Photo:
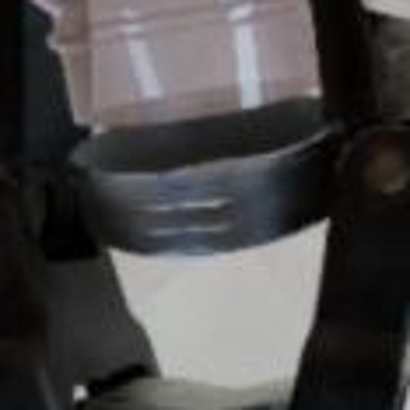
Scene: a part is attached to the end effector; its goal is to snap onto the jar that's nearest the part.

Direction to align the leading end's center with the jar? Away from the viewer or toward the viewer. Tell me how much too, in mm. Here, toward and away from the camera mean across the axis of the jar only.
Unclear from this view: probably between 5.0 mm toward and 15.0 mm away. I'd look again from closer, or from another side.
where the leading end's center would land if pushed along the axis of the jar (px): (200, 100)
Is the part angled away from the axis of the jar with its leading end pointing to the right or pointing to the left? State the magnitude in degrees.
left, 1 deg
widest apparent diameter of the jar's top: 252 px
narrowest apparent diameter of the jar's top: 28 px
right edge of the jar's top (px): (323, 80)
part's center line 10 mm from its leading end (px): (216, 192)
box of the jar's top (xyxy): [74, 78, 323, 127]
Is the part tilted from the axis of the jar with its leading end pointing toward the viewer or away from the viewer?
toward
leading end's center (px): (205, 130)
